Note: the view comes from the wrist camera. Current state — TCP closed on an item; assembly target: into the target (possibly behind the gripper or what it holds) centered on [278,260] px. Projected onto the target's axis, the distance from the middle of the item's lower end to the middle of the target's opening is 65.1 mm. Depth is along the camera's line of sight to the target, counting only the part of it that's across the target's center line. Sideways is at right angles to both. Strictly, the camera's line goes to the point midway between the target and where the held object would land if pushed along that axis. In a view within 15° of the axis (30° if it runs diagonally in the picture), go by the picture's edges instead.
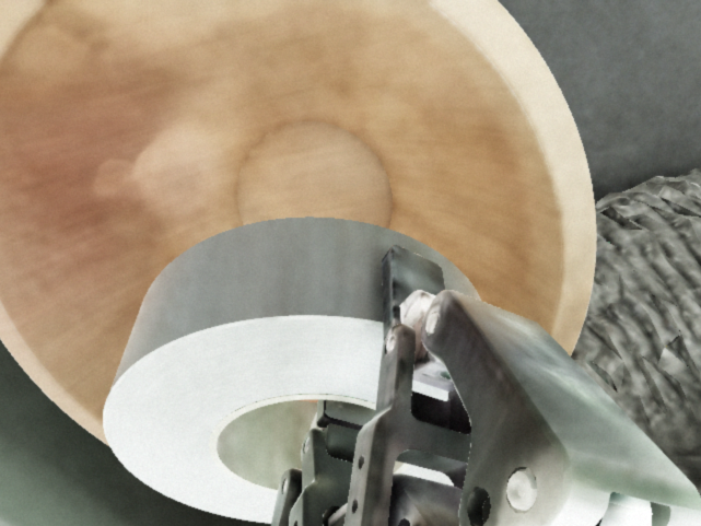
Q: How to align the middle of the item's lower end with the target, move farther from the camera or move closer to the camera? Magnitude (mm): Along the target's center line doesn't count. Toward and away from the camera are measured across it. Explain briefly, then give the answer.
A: Leading end at [317, 356], target at [278, 260]
Gap along the axis ≈ 65.1 mm
Pushed straight in, it lands at [338, 292]
Its miss has a component of 3.0 px farther from the camera
Scale that way ≈ 1.55 px/mm
Offset = 3.0 / 1.55 = 1.9 mm
So: Closer, 1.9 mm
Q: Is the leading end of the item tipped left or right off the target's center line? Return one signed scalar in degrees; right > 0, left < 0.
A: -15
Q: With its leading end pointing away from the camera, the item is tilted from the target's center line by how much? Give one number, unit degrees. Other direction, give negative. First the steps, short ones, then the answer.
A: Leading end at [317, 356]
30 mm back along its center line: [315, 412]
If it were straight, that would be at [303, 398]
The difference has a component of 10.9 px farther from the camera
At about 1.85 px/mm, that's 10.9 / 1.85 = 5.9 mm
Its rear end leans asin(5.9 / 30) = 11° that way, so its leading end points closer to the camera
So: -11
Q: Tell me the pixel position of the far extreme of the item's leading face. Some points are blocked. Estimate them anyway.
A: [263, 435]
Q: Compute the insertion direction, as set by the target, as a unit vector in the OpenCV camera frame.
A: [0.12, -0.50, 0.86]
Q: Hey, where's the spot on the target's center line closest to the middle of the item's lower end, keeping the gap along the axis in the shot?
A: [241, 318]
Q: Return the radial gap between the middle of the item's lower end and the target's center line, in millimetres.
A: 38.3 mm
